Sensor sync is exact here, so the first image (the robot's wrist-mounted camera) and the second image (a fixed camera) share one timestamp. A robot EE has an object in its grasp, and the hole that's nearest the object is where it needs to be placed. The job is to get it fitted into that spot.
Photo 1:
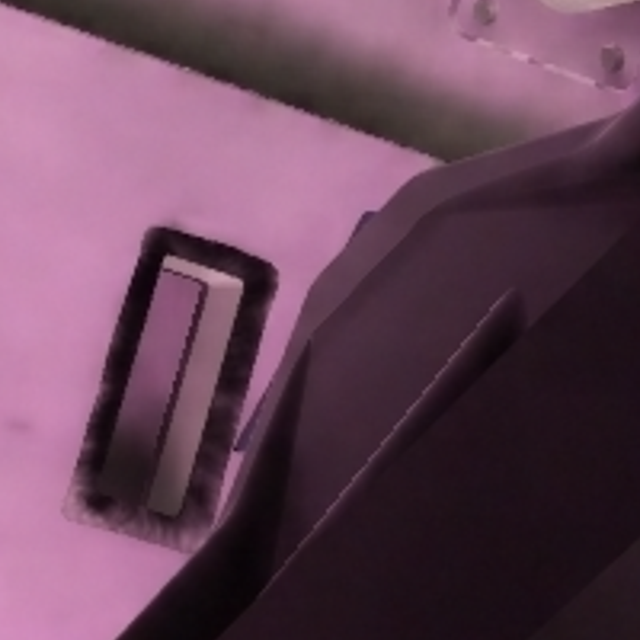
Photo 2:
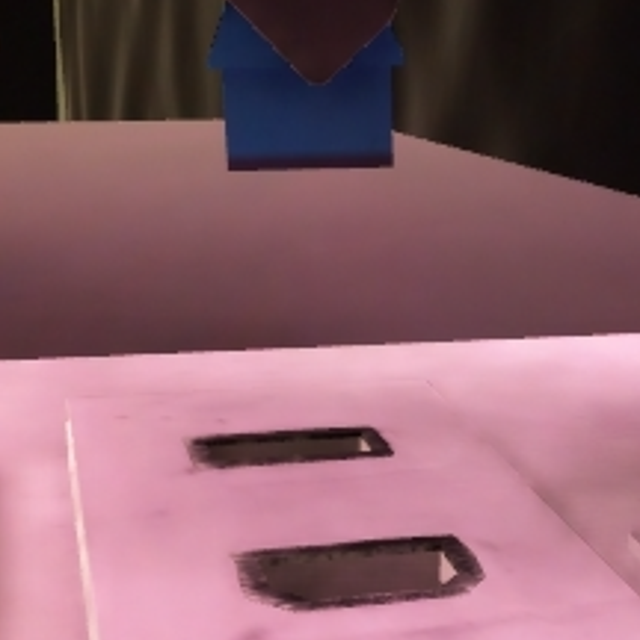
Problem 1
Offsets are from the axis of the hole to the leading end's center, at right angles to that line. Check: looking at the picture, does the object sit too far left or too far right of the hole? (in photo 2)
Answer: Too far right
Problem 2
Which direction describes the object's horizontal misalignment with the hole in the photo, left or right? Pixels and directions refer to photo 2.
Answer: Right
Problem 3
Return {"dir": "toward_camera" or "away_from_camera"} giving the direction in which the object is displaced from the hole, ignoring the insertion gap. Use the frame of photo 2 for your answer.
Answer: {"dir": "away_from_camera"}
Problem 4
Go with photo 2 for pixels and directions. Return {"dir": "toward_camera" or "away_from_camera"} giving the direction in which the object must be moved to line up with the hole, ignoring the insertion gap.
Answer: {"dir": "toward_camera"}
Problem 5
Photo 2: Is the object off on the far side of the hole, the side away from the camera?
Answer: Yes
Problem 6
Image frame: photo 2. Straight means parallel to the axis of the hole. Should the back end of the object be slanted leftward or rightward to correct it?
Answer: It should be slanted rightward.
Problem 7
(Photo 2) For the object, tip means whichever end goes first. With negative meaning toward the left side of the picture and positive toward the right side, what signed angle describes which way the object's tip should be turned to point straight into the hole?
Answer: -3°
